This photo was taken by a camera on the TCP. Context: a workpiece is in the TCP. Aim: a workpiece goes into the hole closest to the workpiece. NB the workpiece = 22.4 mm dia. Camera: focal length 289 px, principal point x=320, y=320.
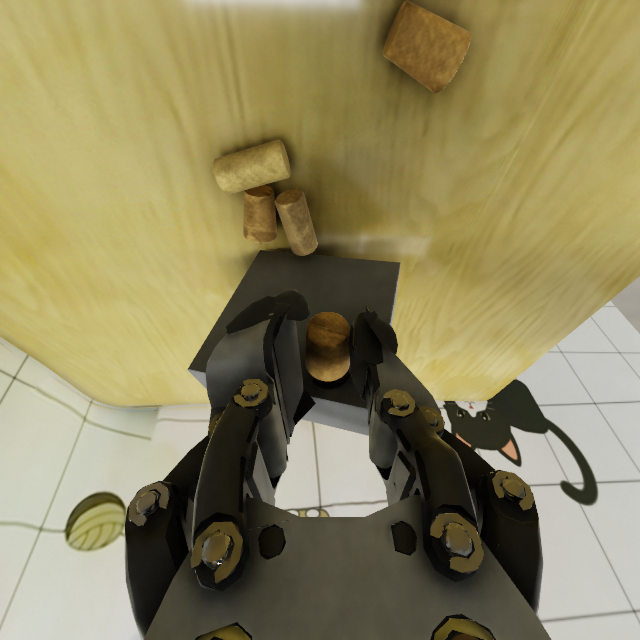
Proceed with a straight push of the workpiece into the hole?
Not yet. Tilt the workpiece's back end 5 deg left and 6 deg to the far side, pivoting on its leading end. Then guide it straight in.

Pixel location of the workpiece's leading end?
x=327, y=360

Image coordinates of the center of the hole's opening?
x=329, y=368

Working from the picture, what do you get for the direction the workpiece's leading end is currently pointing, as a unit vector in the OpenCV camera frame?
[0.02, 0.55, 0.84]

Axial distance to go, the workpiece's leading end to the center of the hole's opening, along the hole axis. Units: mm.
7.9 mm

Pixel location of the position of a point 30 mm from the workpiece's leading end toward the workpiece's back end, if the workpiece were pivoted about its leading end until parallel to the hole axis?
x=320, y=324

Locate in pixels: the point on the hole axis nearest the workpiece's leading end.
x=328, y=360

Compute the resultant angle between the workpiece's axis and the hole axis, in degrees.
7 deg
